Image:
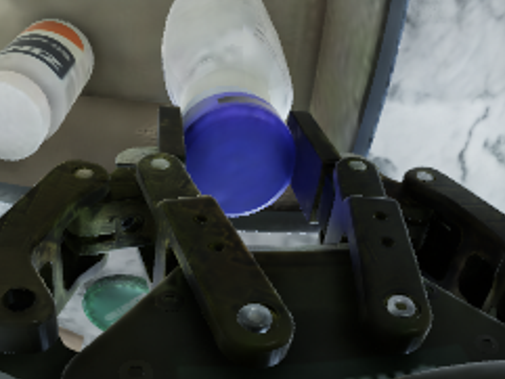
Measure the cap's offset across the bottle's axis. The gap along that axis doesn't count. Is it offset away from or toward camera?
Toward
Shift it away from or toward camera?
Away
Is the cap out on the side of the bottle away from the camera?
No
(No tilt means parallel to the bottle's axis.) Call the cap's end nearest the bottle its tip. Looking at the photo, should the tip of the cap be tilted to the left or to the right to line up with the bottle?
To the right.
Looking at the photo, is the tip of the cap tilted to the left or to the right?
To the left.
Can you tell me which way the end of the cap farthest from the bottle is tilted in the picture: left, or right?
Right
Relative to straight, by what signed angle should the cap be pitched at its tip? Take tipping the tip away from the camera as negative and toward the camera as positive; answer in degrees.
+6°
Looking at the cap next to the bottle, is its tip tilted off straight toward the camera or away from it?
Its tip is tilted off away from the camera.
